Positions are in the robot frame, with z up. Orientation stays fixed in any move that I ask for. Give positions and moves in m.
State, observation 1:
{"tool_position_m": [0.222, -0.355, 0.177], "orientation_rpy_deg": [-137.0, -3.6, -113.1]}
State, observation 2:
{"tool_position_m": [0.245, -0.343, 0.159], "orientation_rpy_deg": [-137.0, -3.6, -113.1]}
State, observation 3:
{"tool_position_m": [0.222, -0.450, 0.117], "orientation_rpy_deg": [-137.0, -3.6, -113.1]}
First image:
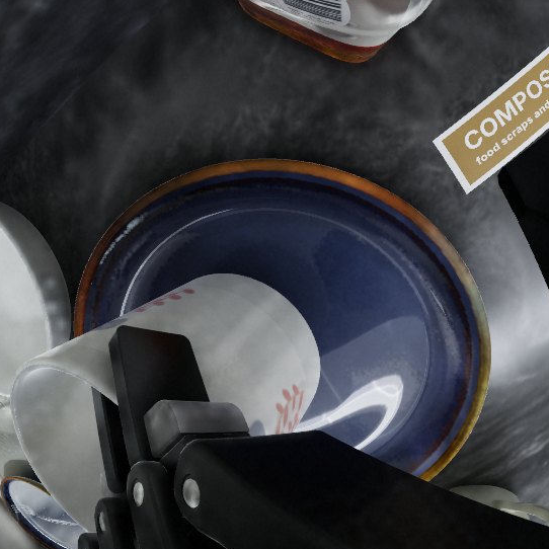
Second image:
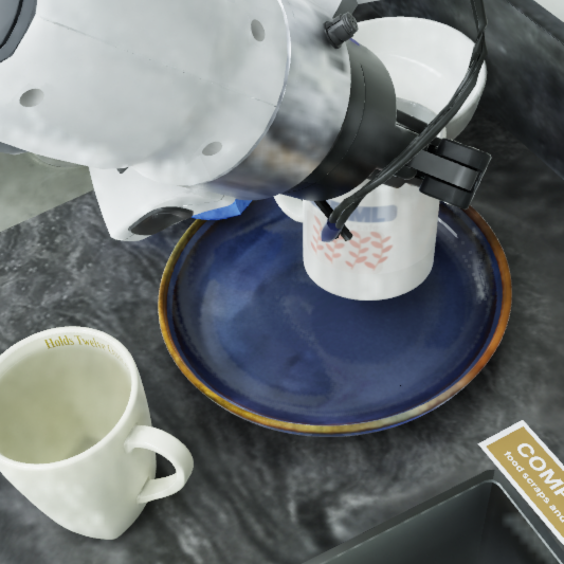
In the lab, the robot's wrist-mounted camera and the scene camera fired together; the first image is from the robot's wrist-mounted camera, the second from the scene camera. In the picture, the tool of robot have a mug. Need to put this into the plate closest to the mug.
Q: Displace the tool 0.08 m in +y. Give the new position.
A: [0.222, -0.370, 0.117]

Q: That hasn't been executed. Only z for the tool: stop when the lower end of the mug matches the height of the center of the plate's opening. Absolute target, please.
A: [0.222, -0.450, 0.105]

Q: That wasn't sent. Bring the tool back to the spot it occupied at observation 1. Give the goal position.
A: [0.222, -0.355, 0.177]

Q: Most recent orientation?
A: [-137.0, -3.6, -113.1]
